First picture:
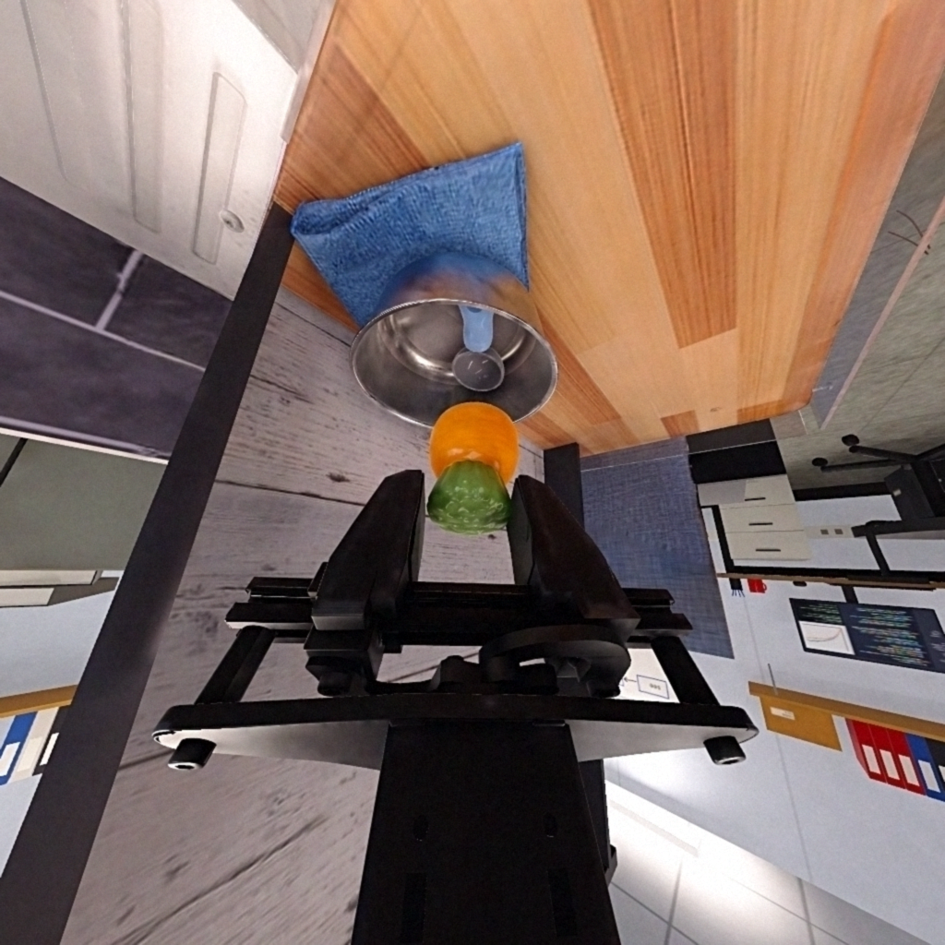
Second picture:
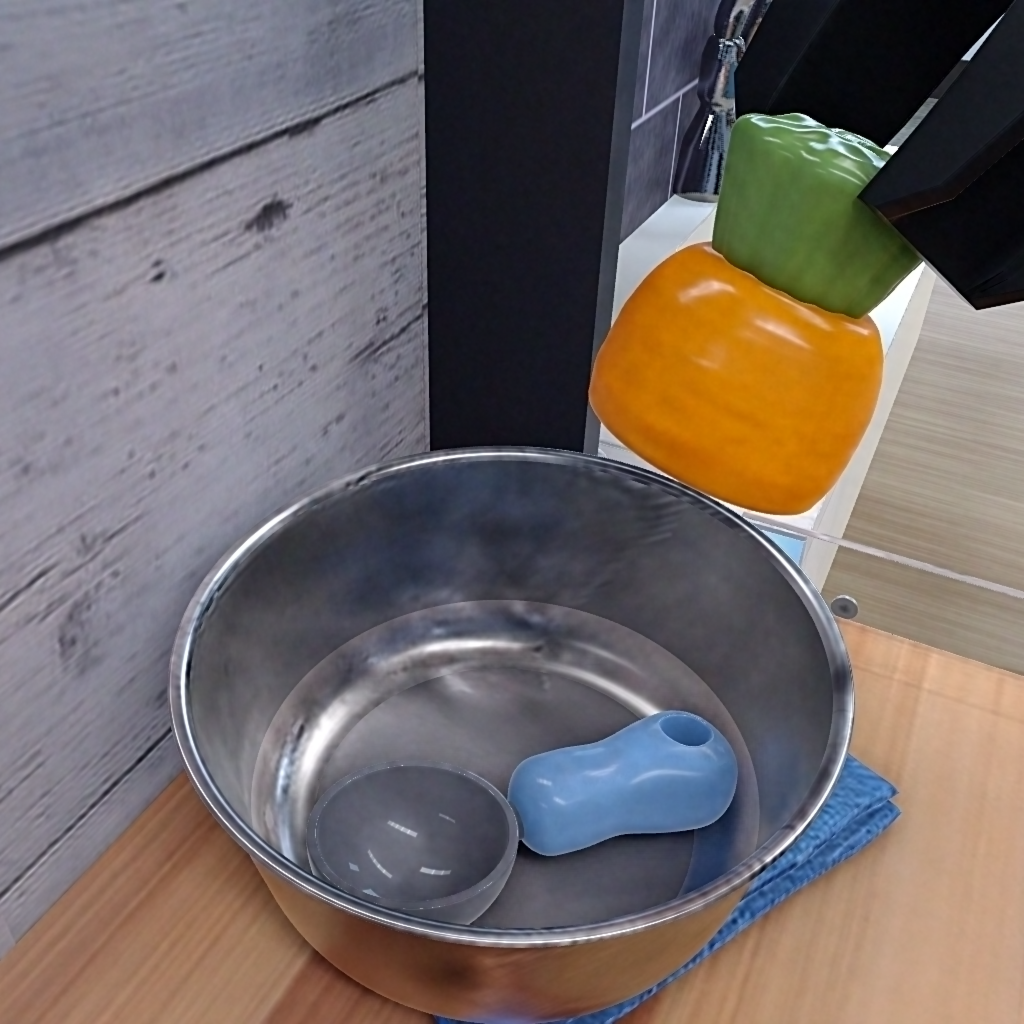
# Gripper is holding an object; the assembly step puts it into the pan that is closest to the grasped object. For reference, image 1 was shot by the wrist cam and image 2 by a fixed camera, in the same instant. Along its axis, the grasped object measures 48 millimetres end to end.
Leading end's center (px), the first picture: (474, 432)
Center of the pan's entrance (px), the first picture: (456, 387)
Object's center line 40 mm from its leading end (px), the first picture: (471, 504)
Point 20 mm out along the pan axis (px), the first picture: (454, 417)
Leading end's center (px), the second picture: (695, 455)
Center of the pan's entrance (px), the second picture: (515, 634)
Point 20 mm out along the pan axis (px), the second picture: (519, 543)
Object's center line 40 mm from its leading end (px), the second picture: (834, 200)
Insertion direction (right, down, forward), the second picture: [-0.03, 0.80, 0.59]
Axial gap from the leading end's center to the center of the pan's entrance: 39.4 mm
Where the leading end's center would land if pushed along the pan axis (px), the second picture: (663, 647)
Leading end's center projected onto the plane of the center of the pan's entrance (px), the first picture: (477, 361)
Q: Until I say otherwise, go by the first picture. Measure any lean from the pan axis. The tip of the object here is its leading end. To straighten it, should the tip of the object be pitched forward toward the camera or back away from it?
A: The tip should be pitched forward toward the camera.
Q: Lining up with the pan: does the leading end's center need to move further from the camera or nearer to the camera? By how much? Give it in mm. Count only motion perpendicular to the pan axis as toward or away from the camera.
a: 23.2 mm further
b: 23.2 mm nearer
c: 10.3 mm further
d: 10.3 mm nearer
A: a
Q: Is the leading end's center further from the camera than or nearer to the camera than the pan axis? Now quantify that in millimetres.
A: Nearer, 23.2 mm
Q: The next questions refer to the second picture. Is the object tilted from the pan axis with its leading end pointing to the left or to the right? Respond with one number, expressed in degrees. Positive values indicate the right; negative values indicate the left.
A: -19
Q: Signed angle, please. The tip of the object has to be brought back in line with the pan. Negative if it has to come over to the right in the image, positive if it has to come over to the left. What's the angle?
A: -19°
